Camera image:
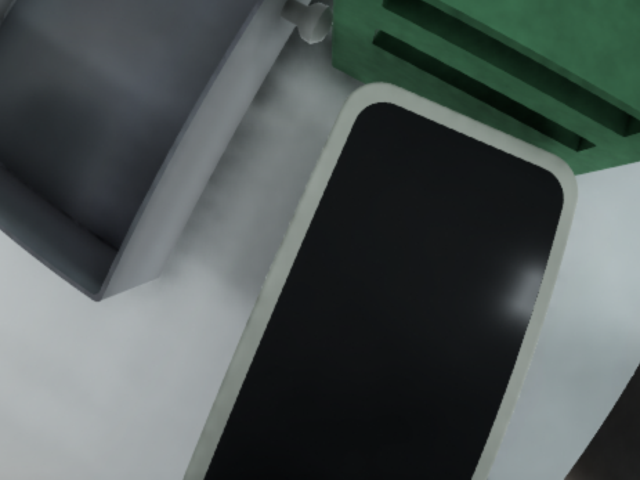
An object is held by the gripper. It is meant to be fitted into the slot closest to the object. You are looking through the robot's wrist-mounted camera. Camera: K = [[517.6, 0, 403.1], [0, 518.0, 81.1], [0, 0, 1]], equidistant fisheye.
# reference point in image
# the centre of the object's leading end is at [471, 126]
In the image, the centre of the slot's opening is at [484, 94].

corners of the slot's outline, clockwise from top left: [376, 27], [598, 145], [577, 152], [372, 43]
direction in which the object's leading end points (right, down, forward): [0.35, -0.84, 0.43]
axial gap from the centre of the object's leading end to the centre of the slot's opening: 11.3 mm
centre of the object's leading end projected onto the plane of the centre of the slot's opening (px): [486, 95]
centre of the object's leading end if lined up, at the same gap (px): [469, 125]
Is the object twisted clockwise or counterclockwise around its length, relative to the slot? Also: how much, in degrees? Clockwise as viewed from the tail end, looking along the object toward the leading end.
1° clockwise
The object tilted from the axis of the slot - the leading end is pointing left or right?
left
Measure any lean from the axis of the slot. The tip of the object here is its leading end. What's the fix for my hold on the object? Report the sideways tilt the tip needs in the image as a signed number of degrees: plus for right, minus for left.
6°
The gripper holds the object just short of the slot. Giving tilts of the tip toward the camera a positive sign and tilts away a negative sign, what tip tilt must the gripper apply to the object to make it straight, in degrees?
+7°
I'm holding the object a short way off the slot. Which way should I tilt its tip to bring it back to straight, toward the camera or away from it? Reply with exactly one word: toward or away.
toward
